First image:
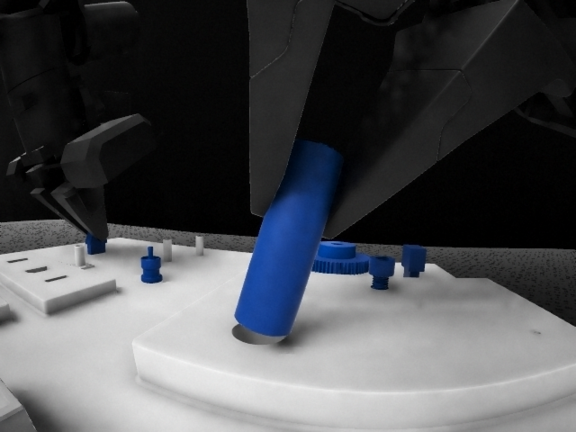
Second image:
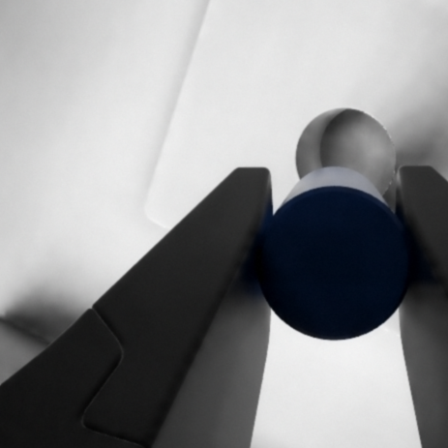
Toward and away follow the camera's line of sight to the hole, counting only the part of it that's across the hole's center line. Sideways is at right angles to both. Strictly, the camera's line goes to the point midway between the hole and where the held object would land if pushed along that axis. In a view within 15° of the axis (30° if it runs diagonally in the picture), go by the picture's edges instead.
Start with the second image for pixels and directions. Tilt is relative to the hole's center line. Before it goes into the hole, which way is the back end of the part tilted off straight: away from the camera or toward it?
The back end is tilted 16° toward the camera.
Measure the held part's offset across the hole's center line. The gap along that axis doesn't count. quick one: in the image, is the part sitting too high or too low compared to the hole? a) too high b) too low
b
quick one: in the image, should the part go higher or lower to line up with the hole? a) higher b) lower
a
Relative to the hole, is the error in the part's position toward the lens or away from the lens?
Away from the lens
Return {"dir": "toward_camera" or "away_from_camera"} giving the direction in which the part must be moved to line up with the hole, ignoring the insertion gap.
{"dir": "toward_camera"}
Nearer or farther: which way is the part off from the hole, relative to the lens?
Farther
